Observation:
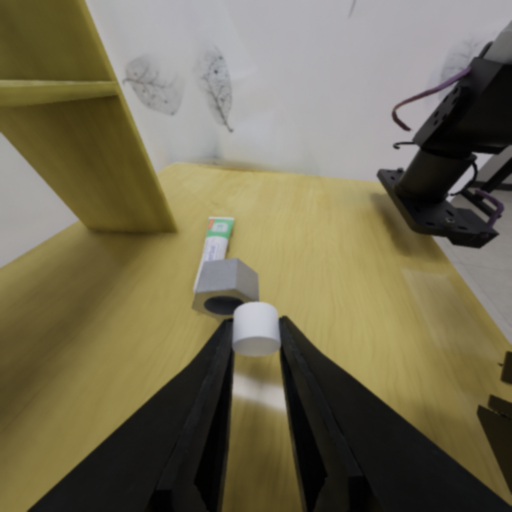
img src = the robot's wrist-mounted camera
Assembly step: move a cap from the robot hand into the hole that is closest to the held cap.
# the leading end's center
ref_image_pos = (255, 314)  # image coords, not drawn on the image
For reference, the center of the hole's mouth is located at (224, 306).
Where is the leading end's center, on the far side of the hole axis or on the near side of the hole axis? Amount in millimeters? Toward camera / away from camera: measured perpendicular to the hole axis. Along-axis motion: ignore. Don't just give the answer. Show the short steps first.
Leading end at (255, 314), hole at (224, 306)
Gap along the axis ≈ 9.8 mm
Pushed straight in, it lands at (255, 299)
Its miss has a component of 7.7 px to the near side
Scale that way ≈ 0.76 px/mm
Offset = 7.7 / 0.76 = 10.1 mm
Final answer: Near side, 10.1 mm
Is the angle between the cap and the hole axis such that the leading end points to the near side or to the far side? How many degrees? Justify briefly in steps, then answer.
Leading end at (255, 314)
10 mm back along its center line: (256, 331)
If it were straight, that would be at (256, 332)
The difference has a component of 0.8 px to the near side
At about 0.69 px/mm, that's 0.8 / 0.69 = 1.2 mm
Its rear end leans asin(1.2 / 10) = 7° that way, so its leading end points to the far side
Final answer: Far side, 7°
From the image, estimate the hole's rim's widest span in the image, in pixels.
42 px
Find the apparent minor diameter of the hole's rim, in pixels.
19 px
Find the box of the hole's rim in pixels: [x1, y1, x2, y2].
[203, 295, 245, 315]
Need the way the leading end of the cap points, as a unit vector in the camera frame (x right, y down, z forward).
[-0.02, -0.65, 0.76]
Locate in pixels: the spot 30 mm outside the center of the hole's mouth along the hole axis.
(219, 359)
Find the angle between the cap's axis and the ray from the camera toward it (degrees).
59°
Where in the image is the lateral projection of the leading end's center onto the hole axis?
(223, 321)
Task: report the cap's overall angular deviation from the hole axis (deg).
7°
